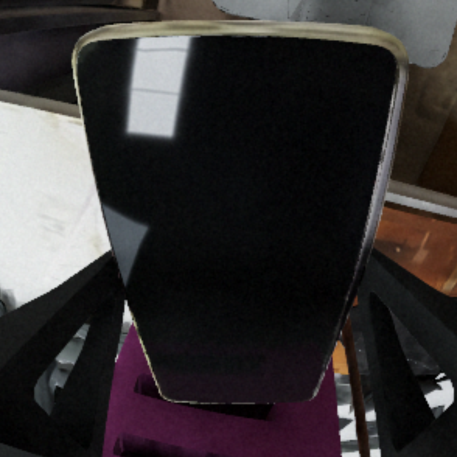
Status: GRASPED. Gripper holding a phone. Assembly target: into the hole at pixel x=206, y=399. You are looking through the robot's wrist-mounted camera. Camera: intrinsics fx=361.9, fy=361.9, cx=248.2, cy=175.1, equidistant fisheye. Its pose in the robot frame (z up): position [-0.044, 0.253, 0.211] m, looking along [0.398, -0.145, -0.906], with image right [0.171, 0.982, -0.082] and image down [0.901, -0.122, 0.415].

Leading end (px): [239, 394]
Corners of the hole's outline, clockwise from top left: [139, 371], [276, 400], [276, 422], [132, 392]
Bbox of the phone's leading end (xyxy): [167, 382, 311, 402]
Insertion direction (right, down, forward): [-0.22, 0.88, 0.42]
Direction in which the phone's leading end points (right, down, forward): [-0.02, 0.86, 0.51]
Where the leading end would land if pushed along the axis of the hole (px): [233, 409]
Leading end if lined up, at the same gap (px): [210, 384]

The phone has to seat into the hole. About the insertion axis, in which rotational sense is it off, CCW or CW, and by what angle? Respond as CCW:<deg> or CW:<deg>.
CCW:6.2

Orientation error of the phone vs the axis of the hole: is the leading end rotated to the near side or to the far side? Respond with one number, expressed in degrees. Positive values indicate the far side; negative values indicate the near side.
+7.7

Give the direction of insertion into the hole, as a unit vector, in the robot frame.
[0.92, -0.38, 0.00]

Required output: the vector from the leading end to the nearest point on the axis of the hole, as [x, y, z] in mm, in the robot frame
[-5.6, -13.6, -2.8]

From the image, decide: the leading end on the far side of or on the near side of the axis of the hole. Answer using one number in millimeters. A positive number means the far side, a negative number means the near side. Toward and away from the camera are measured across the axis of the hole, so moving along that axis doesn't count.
0

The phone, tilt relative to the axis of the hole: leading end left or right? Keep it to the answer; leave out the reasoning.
Right

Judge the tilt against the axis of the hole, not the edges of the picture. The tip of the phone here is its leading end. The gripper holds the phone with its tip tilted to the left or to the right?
The tip is tilted to the right.

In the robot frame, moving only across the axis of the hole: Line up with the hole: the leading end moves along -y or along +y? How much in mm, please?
14 mm -y

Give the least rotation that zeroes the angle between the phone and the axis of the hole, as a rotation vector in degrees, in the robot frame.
[-2, -6, -11]
